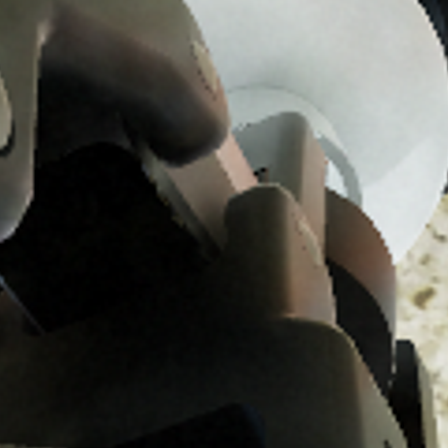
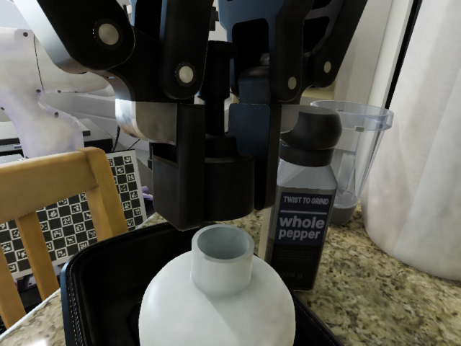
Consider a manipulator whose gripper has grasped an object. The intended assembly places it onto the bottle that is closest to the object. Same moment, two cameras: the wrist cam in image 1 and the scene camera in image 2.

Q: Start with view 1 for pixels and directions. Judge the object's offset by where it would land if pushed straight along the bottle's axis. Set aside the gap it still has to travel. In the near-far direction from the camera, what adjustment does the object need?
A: Move it nearer the camera.
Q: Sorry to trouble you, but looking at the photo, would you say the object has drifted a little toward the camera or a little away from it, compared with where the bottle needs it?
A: away
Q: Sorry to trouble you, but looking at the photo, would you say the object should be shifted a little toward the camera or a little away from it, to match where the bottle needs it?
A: toward
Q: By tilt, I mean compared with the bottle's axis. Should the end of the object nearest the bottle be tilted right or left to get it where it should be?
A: left
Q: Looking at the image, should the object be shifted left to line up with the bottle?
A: No
